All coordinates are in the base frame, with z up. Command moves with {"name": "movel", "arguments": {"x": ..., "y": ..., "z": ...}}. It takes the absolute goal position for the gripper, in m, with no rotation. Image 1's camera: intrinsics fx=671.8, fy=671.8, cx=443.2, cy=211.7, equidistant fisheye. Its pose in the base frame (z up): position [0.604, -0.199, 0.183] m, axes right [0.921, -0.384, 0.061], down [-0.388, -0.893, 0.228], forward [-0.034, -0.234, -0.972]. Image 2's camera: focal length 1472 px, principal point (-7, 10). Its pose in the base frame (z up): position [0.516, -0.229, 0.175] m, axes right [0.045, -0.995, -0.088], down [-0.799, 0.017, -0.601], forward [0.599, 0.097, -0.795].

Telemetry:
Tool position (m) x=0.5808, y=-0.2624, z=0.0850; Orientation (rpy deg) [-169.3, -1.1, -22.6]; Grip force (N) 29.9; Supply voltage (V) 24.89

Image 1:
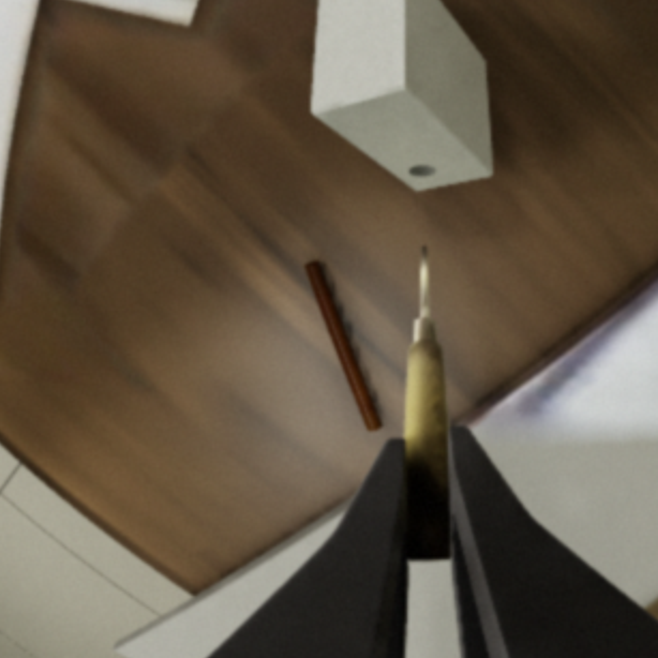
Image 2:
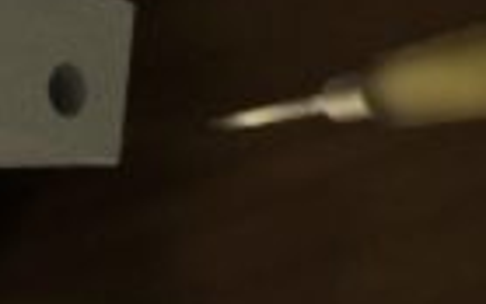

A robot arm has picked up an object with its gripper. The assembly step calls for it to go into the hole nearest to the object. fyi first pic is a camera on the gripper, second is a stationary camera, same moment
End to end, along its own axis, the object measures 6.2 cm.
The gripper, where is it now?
x=0.5808, y=-0.2624, z=0.0850

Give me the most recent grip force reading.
29.9 N
